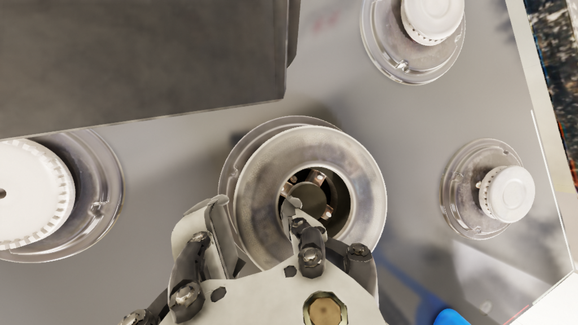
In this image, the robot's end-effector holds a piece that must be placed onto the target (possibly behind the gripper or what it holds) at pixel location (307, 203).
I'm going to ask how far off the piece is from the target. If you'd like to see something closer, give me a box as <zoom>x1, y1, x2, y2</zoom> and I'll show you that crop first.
<zoom>220, 90, 450, 320</zoom>
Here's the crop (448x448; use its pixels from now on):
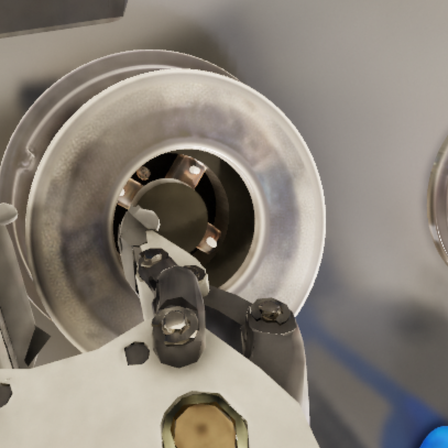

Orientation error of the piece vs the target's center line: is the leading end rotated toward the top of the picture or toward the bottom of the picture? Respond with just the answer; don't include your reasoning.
down

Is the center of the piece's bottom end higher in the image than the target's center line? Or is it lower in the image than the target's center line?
higher

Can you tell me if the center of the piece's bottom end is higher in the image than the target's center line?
yes

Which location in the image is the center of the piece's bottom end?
[186, 222]

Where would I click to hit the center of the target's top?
[170, 221]

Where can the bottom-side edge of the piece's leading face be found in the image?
[189, 379]

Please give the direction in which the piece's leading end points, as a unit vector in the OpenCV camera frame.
[-0.18, 0.03, 0.98]

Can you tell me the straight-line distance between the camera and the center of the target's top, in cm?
18.1 cm

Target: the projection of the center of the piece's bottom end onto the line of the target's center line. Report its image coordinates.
[184, 235]

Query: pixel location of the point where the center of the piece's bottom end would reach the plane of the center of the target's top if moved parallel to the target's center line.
[172, 209]
